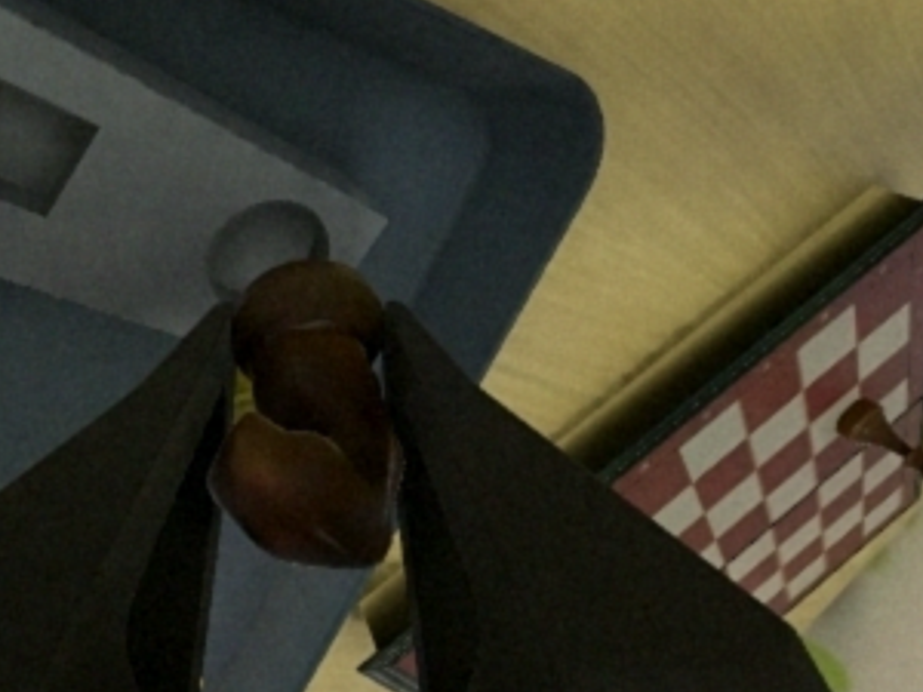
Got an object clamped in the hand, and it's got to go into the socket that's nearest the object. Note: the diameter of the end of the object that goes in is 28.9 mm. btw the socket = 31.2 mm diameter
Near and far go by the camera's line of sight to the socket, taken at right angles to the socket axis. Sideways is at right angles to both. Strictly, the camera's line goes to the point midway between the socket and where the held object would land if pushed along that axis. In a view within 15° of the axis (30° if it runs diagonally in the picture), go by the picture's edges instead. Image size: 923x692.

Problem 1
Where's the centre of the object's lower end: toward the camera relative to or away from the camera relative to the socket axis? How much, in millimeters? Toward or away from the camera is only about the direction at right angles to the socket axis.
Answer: toward, 8.1 mm
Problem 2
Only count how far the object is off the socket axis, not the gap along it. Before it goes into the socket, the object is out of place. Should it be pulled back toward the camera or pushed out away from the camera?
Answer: Pushed out
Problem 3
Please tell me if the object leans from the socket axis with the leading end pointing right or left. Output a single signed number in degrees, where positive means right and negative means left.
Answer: 13
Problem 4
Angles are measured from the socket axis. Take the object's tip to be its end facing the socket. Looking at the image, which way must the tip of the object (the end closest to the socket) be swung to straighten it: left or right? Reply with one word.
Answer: left
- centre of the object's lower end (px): [305, 316]
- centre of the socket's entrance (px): [269, 258]
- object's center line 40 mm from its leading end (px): [341, 513]
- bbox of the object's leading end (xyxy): [231, 255, 378, 370]
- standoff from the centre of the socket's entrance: 33.9 mm
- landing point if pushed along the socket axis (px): [257, 232]
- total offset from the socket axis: 8.1 mm
